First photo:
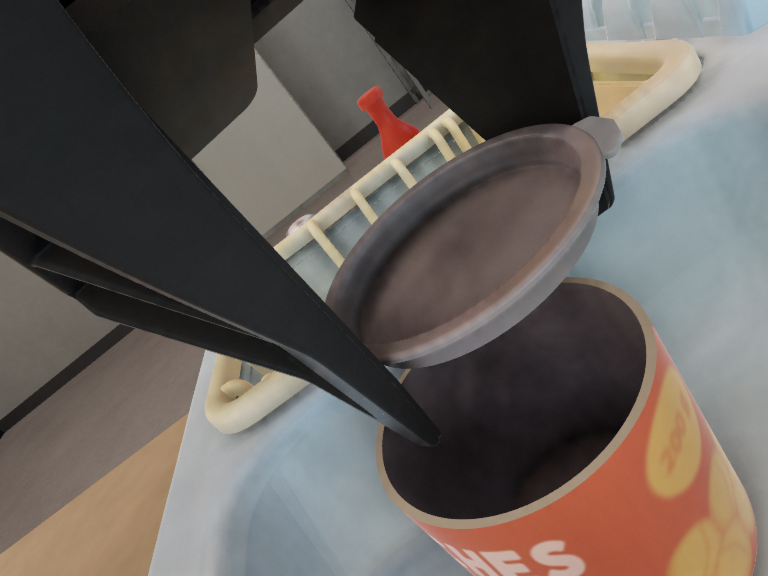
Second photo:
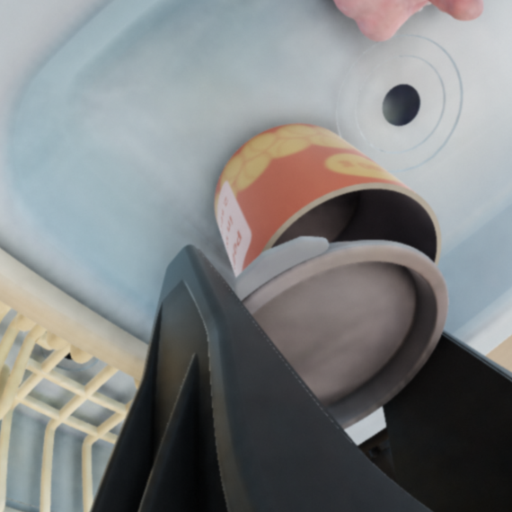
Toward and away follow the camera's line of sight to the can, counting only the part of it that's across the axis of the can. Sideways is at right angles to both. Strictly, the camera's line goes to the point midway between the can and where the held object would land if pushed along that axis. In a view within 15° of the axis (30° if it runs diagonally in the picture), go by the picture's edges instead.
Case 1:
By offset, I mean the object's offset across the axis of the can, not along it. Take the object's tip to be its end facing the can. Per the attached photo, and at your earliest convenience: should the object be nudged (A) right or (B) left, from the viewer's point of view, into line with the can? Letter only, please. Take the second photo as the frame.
A
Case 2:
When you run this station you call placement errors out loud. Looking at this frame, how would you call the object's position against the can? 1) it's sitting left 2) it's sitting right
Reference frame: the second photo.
1
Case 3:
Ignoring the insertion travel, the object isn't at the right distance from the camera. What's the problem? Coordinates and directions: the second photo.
It's too close to the camera.
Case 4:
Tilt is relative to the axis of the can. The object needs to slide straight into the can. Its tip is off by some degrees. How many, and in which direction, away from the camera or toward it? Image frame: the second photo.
1.5 degrees, toward the camera.
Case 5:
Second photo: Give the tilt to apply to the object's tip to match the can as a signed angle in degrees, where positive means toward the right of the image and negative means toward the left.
+3.2°
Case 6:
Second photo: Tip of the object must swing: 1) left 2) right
2
